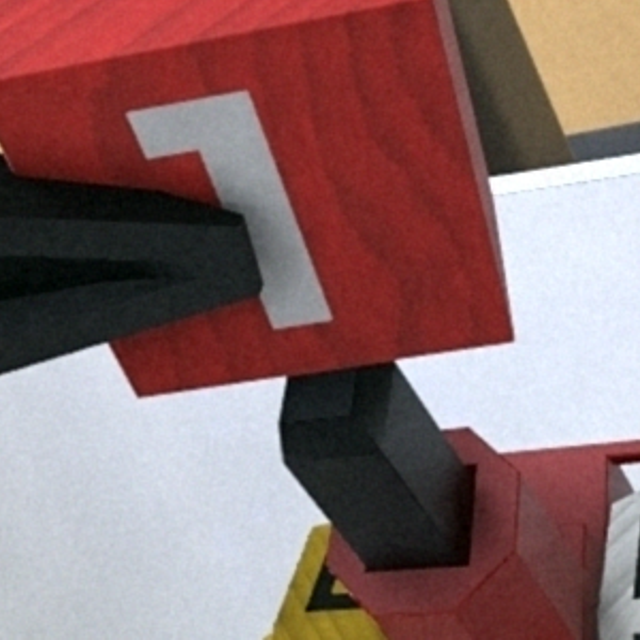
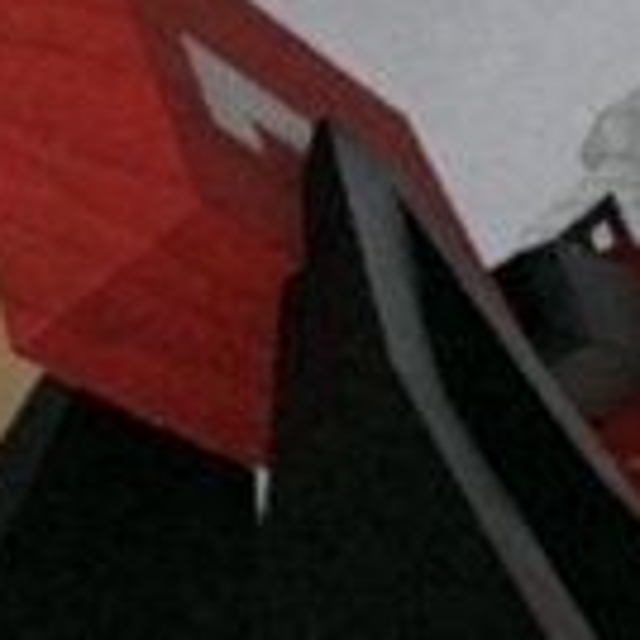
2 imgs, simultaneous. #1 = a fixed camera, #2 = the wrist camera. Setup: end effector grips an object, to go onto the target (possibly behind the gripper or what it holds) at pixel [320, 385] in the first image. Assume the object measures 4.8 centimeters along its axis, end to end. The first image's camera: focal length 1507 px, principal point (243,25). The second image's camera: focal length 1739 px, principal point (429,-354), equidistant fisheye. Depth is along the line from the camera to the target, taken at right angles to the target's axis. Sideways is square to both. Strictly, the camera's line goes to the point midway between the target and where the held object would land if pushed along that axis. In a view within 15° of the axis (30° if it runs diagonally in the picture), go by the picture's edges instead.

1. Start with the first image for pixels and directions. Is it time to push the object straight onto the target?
Not yet. Tilt the object's rear end 9° left and 8° to the far side, pivoting on its leading end. Twist it 15° clockwise, as seen from its rear end. Shift the object 5.3 mm left and 4.2 mm to the near side. Then guide it straight on.

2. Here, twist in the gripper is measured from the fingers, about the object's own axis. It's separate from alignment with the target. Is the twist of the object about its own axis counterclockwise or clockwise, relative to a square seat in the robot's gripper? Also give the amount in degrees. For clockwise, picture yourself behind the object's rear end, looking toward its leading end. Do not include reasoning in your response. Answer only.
Counterclockwise, 13°
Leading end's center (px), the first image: (319,298)
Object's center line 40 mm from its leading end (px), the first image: (219,33)
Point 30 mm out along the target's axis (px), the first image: (192,210)
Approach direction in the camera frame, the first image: [0.44, 0.70, 0.57]
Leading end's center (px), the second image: (404,312)
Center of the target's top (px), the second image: (499,307)
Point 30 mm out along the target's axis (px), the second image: (320,248)
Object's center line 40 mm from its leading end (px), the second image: (116,136)
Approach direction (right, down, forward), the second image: [0.52, 0.46, 0.72]
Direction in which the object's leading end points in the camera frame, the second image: [0.56, 0.60, 0.57]
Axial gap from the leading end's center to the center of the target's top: 6.5 mm
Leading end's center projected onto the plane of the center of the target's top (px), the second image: (439,322)
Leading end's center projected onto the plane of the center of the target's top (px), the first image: (343,333)

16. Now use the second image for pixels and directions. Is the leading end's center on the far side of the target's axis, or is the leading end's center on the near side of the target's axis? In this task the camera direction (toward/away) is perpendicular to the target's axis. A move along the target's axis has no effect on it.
Far side
